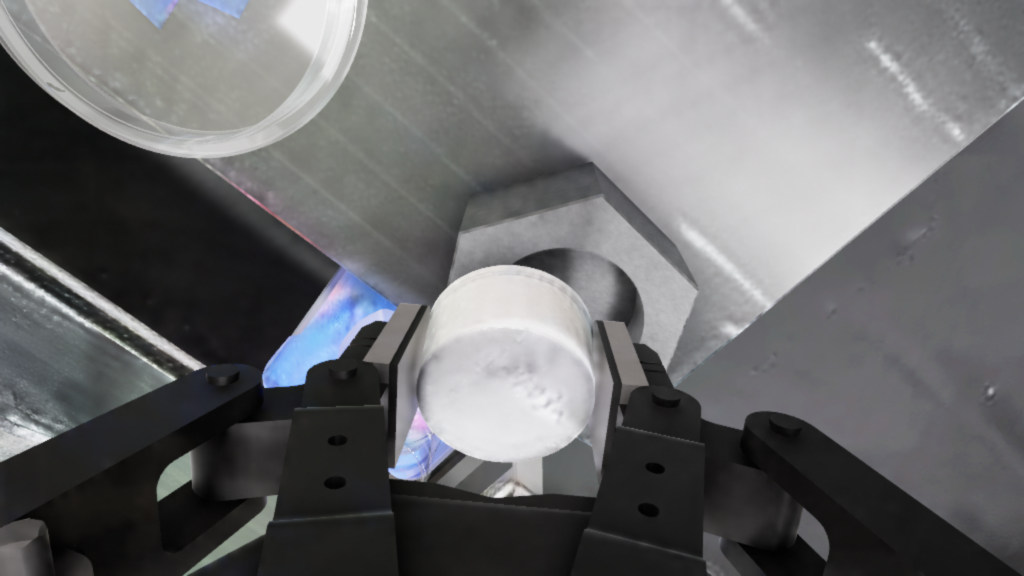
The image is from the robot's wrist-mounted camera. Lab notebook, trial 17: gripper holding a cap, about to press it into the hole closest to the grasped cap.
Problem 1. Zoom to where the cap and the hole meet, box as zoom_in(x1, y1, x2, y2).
zoom_in(230, 80, 680, 530)
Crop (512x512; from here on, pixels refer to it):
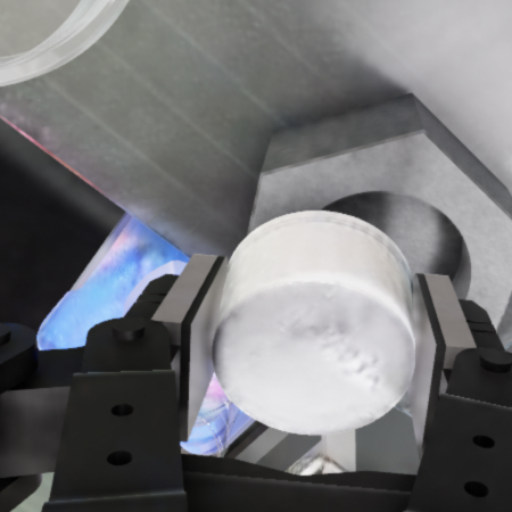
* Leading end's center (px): (318, 291)
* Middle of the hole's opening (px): (377, 277)
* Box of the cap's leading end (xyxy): [225, 210, 412, 362]
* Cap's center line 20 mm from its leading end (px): (314, 353)
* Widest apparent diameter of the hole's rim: 186 px
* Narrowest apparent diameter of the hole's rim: 163 px
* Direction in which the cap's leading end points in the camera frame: [0.04, -0.53, 0.85]
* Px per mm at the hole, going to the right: 4.4
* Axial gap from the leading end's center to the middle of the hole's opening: 7.7 mm
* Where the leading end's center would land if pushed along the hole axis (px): (319, 274)
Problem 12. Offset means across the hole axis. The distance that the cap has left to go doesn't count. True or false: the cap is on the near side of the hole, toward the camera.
True
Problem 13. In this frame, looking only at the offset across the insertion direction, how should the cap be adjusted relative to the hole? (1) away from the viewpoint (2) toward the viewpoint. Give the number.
1
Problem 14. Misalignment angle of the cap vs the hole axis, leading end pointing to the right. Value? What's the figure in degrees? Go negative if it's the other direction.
+1
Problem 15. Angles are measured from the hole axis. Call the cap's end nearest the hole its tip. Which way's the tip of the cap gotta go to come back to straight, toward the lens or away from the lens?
Away
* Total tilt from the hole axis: 7 deg
